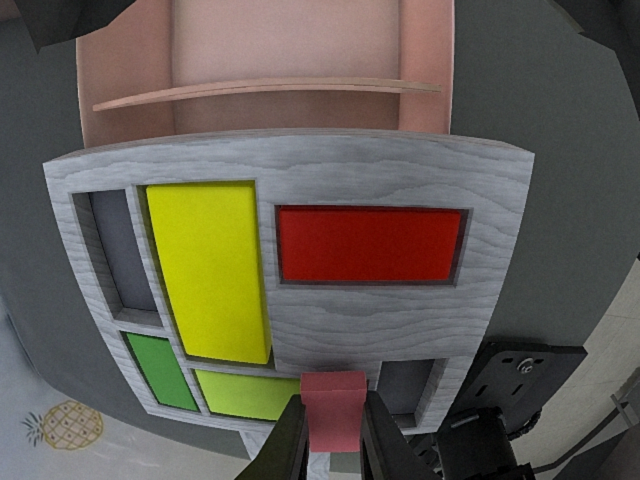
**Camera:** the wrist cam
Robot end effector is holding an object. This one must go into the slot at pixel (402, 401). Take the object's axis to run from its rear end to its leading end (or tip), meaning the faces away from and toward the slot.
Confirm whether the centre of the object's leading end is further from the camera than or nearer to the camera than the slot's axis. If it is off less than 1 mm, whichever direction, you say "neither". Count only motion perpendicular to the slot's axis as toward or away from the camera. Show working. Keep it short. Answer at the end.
Leading end at (334, 408), slot at (402, 401)
Gap along the axis ≈ 3.2 mm
Pushed straight in, it lands at (334, 401)
Its miss has a component of 7.6 px nearer to the camera
Scale that way ≈ 1.48 px/mm
Offset = 7.6 / 1.48 = 5.1 mm
Final answer: nearer
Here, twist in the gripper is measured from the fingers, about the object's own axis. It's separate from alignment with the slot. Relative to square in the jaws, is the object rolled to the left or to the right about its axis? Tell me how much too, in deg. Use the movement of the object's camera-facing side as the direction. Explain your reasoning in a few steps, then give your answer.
Across its leading end, its midline runs from (306, 409) to (361, 407)
Square in the fingers, that would run from (306, 408) to (361, 408)
So it's rolled about 1° to the left
Final answer: left, 1°
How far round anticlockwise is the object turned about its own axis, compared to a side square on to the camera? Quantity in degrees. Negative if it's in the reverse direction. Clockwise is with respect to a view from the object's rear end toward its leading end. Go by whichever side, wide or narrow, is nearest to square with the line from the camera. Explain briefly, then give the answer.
Across its leading end, its midline runs from (306, 409) to (361, 407)
Square to the camera, that would run from (306, 409) to (361, 407)
So it's rolled about 0°
Final answer: 0
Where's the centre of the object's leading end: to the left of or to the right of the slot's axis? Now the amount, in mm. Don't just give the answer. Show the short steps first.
Leading end at (334, 408), slot at (402, 401)
Gap along the axis ≈ 3.2 mm
Pushed straight in, it lands at (334, 401)
Its miss has a component of 68.6 px to the left
Scale that way ≈ 2.82 px/mm
Offset = 68.6 / 2.82 = 24.3 mm
Final answer: left, 24.3 mm
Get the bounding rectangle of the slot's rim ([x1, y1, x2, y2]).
[365, 358, 448, 432]
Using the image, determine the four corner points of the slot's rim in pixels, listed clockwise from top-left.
(381, 362), (448, 358), (417, 429), (365, 432)
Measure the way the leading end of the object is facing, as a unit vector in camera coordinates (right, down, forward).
[0.02, -0.44, 0.90]
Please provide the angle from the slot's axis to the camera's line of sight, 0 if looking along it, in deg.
58°
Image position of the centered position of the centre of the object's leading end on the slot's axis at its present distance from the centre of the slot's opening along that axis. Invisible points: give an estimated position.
(404, 408)
